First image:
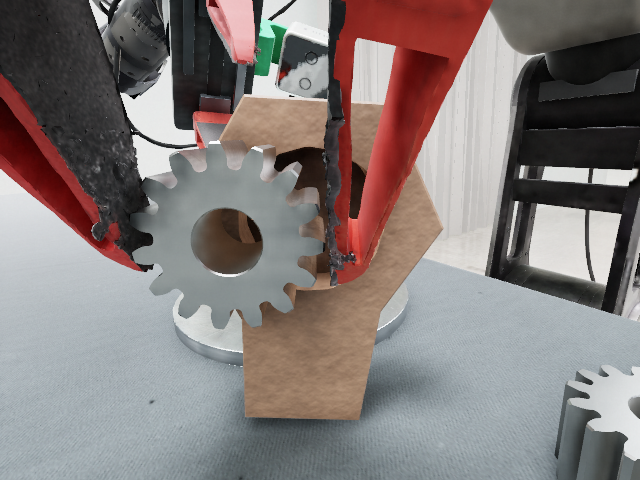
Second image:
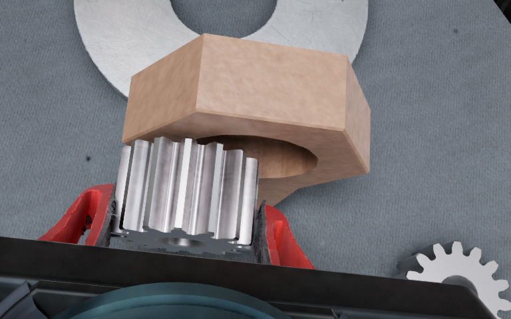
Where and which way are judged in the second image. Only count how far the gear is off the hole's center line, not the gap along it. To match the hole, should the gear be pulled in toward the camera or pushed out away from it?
Pushed out
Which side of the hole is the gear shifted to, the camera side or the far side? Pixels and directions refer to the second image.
The camera side, 3.0 mm.
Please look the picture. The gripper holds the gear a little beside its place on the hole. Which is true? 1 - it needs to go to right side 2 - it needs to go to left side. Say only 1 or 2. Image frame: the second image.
1
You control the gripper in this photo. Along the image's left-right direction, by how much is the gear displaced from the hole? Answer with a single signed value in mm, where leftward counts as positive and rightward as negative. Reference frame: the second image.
+17.9 mm
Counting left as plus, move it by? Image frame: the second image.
-17.9 mm
